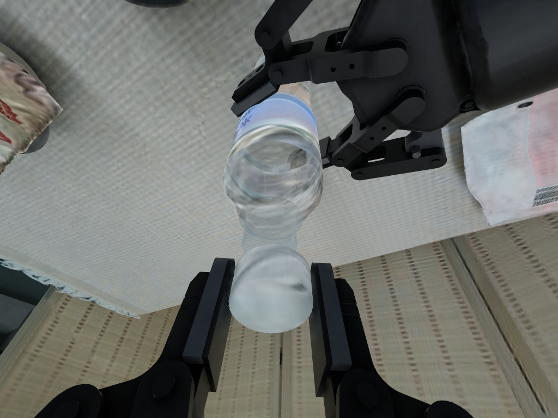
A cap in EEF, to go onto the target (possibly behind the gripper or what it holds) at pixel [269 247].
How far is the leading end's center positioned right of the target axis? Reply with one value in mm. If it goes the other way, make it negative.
2

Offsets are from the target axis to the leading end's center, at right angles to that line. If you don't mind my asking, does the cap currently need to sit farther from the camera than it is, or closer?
farther

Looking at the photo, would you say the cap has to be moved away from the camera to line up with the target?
Yes

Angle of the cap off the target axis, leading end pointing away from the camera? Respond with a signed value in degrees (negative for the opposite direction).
15

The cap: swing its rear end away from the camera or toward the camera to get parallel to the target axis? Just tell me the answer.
Away
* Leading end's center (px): [272, 274]
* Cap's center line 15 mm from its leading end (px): [271, 305]
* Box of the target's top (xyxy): [241, 230, 296, 262]
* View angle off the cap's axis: 46°
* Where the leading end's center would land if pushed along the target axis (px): [274, 244]
